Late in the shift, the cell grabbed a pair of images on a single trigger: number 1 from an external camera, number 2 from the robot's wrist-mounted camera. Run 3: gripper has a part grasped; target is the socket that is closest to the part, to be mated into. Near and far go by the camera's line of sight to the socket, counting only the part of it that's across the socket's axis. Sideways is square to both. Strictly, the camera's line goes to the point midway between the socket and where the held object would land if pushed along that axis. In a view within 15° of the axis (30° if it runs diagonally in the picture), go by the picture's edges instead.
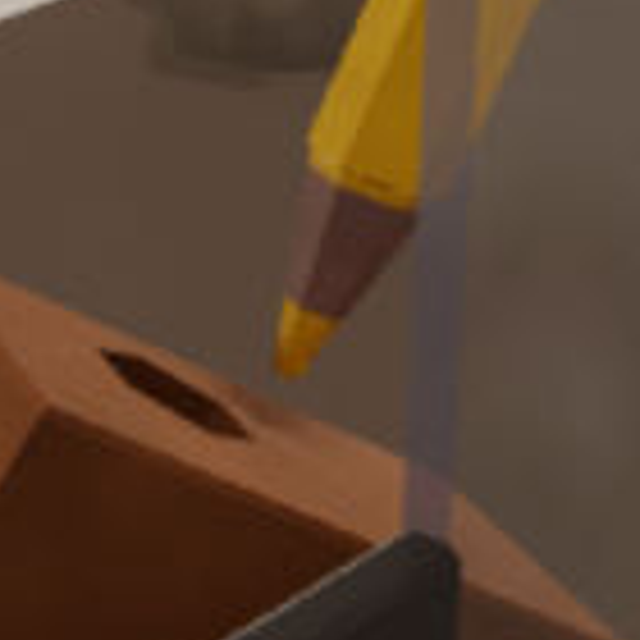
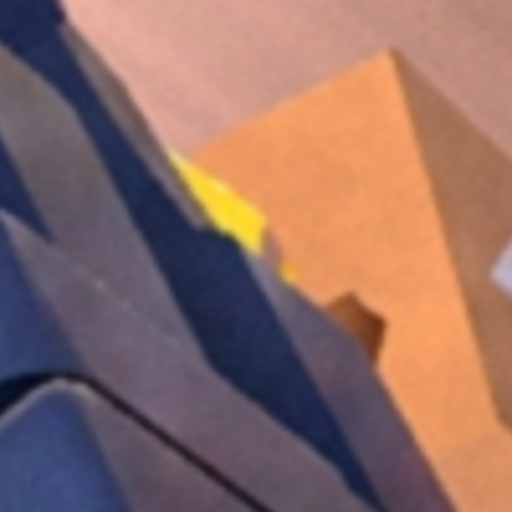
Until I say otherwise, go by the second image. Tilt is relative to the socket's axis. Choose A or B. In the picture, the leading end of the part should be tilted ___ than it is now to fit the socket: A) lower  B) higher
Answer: A

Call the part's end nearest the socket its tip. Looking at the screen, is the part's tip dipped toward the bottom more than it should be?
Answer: No

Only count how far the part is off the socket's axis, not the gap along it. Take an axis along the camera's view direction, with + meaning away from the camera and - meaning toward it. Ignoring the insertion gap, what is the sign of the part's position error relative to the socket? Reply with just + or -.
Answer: +

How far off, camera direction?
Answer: 6 mm too far from the camera.

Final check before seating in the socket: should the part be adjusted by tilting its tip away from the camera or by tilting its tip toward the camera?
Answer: It should be adjusted by tilting its tip 9.3° toward the camera.

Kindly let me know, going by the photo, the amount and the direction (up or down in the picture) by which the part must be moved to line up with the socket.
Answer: Down, 2 mm

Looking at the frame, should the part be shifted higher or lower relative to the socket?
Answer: Lower

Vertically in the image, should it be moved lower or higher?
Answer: Lower
